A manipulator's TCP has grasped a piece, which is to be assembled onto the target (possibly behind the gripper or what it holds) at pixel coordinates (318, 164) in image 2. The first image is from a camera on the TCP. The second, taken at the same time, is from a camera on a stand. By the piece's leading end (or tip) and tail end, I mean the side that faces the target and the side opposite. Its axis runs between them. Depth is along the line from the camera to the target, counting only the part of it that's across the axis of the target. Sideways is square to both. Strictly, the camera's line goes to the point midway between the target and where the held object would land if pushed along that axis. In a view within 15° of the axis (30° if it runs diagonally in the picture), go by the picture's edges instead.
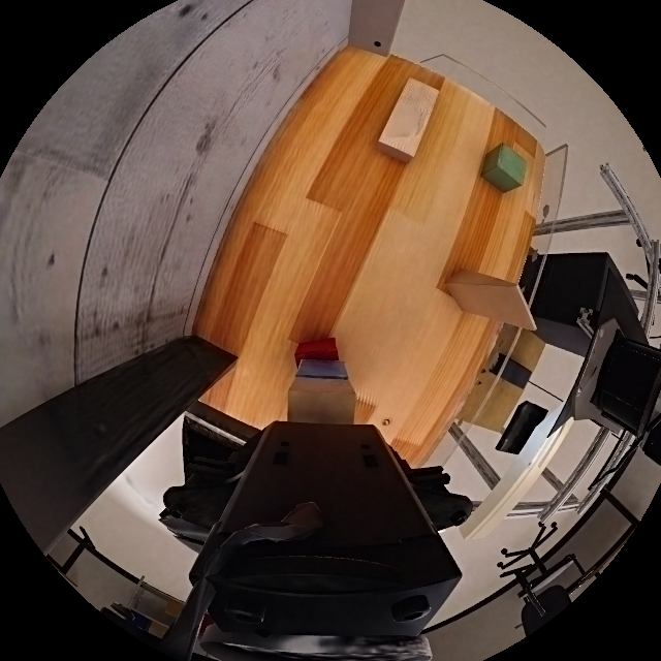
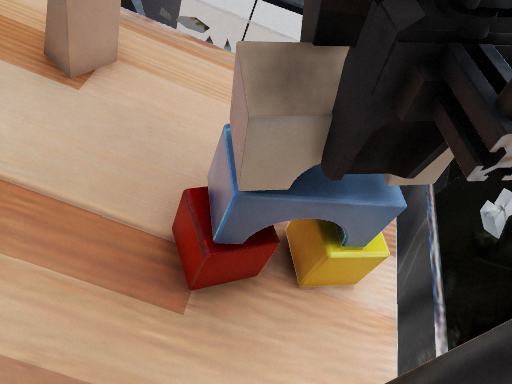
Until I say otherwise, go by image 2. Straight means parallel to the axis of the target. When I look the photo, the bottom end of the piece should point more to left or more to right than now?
left

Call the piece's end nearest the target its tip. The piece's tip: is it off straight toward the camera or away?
Away, by 6°.

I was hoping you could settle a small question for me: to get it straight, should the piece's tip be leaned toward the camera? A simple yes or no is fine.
Yes

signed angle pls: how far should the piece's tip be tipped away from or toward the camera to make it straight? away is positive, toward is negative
-6°
